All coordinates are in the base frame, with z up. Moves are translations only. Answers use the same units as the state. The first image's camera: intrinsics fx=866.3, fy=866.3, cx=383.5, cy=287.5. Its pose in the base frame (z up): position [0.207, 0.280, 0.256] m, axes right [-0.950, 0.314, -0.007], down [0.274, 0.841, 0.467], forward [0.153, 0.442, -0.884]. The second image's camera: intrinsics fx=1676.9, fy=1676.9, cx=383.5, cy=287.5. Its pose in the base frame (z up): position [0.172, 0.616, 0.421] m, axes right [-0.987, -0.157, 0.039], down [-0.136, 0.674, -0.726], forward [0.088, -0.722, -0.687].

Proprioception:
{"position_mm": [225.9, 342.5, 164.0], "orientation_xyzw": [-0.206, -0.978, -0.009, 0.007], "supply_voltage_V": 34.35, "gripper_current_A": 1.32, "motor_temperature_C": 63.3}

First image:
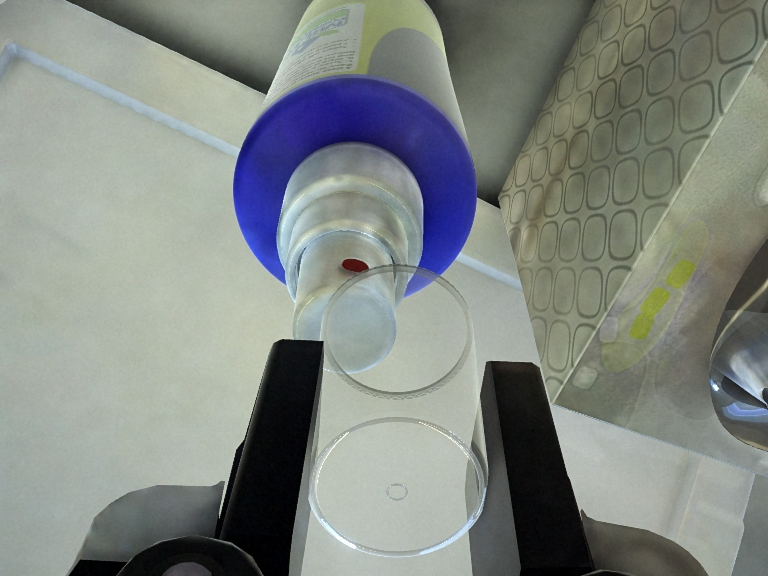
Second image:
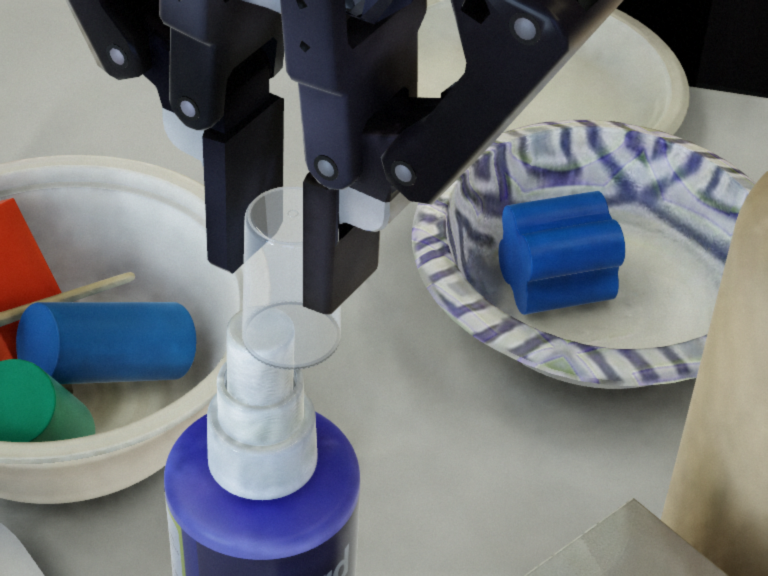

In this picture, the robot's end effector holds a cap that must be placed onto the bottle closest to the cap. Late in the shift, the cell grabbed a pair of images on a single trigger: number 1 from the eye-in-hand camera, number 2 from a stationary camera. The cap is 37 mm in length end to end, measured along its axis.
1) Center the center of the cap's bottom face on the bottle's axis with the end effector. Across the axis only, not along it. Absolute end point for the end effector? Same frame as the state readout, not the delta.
[233.7, 340.5, 164.0]
